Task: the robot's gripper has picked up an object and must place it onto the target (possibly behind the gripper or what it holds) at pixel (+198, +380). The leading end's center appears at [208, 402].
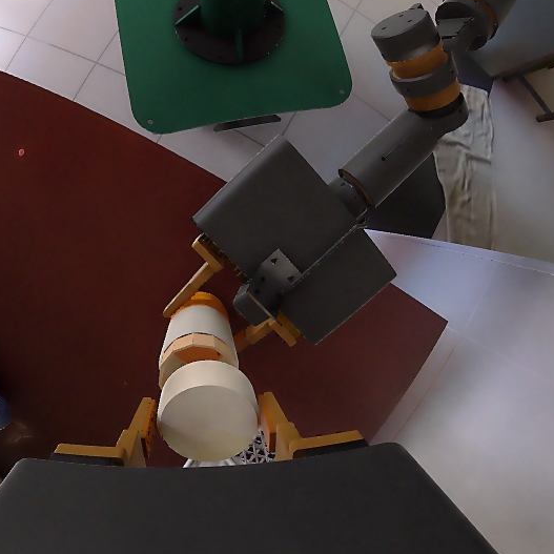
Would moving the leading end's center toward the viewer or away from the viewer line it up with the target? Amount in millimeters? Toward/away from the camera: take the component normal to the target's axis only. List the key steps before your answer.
Leading end at [208, 402], target at [198, 380]
Gap along the axis ≈ 19.4 mm
Pushed straight on, it lands at [207, 385]
Its miss has a component of 4.7 px away from the viewer
Scale that way ≈ 1.46 px/mm
Offset = 4.7 / 1.46 = 3.2 mm
Answer: Toward, 3.2 mm

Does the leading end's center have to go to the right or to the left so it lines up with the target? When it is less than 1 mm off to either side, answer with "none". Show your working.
Leading end at [208, 402], target at [198, 380]
Gap along the axis ≈ 19.4 mm
Pushed straight on, it lands at [207, 385]
Its miss has a component of 9.0 px to the right
Scale that way ≈ 1.69 px/mm
Offset = 9.0 / 1.69 = 5.3 mm
Answer: Left
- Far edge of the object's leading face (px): [208, 438]
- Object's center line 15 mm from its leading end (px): [208, 417]
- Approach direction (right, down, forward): [-0.07, -0.17, 0.98]
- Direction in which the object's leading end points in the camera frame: [-0.07, -0.18, 0.98]
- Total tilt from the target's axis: 1°
